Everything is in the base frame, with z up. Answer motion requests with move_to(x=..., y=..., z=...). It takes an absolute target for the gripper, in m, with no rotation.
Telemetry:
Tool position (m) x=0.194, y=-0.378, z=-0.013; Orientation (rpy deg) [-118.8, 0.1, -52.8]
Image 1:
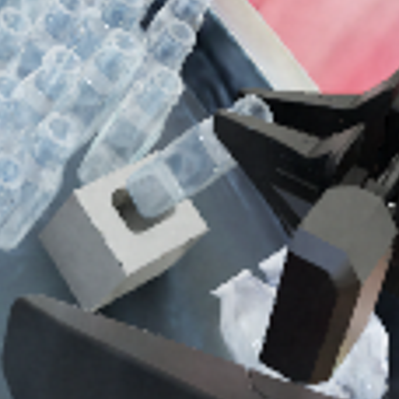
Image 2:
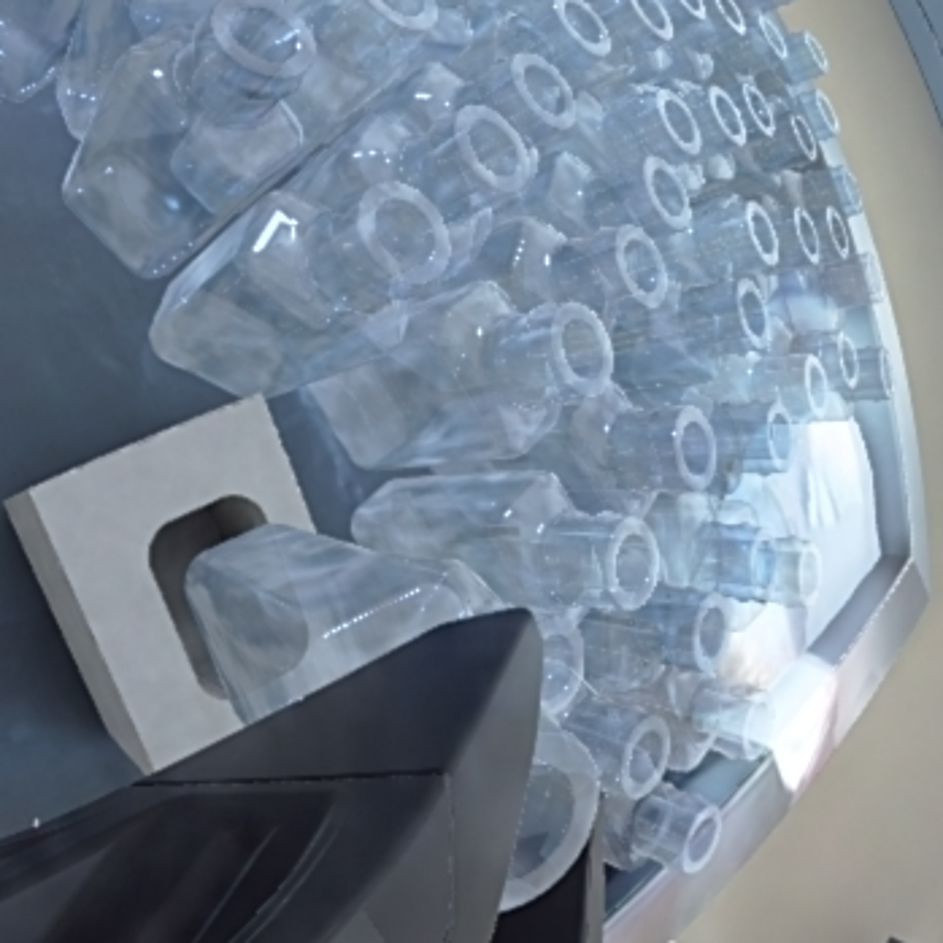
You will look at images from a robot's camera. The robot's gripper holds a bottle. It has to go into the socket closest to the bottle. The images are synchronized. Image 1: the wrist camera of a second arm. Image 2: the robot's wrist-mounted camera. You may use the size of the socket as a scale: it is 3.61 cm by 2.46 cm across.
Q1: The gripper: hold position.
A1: move_to(x=0.194, y=-0.378, z=-0.013)
